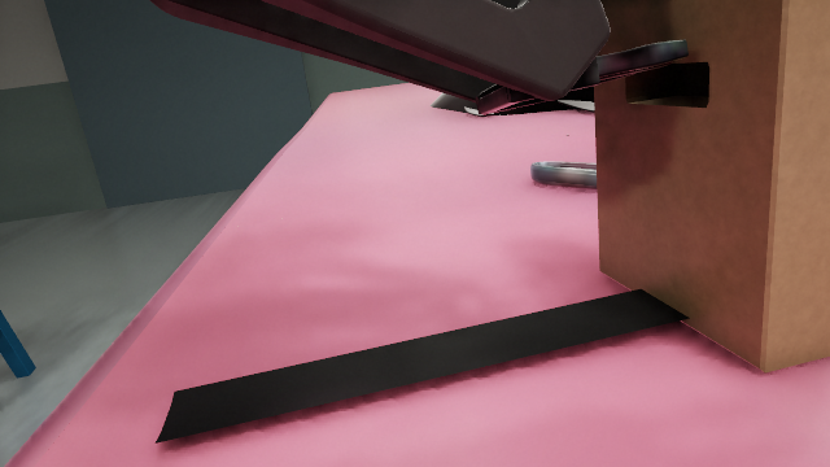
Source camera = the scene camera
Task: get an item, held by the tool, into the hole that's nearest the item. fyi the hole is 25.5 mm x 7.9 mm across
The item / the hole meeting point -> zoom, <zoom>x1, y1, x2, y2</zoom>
<zoom>380, 0, 770, 390</zoom>
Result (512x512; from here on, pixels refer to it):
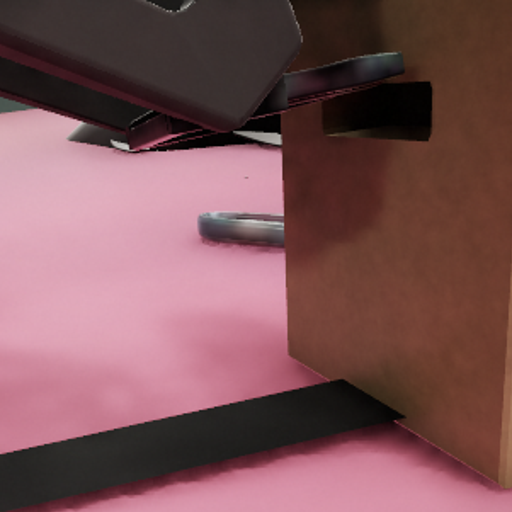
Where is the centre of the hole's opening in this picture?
(370, 111)
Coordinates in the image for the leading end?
(378, 73)
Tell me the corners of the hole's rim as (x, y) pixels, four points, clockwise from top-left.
(321, 86), (432, 80), (430, 141), (322, 135)
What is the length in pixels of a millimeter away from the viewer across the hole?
4.3
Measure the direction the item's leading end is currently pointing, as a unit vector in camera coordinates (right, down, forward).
[0.97, -0.23, 0.12]
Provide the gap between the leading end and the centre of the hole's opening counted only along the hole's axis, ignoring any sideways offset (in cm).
0.02
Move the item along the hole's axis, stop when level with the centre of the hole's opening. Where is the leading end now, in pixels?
(379, 73)
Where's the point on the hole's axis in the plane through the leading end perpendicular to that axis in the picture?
(369, 111)
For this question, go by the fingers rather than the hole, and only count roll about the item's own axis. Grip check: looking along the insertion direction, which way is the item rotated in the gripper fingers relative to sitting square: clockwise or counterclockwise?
Counterclockwise
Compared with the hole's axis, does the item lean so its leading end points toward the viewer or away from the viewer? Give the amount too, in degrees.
2° toward
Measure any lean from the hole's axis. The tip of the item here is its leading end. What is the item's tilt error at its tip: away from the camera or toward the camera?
The tip is off by 2° toward the camera.
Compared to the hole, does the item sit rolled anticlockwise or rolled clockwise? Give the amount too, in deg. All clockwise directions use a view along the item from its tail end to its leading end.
9° anticlockwise
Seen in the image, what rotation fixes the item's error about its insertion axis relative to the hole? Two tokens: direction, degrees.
clockwise 9
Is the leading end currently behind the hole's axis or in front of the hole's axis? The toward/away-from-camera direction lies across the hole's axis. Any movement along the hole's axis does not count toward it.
in front
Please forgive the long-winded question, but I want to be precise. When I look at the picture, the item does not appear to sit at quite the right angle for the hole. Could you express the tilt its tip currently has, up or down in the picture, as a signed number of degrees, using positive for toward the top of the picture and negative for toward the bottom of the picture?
+3°
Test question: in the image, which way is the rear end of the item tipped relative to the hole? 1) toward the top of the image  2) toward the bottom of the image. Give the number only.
2
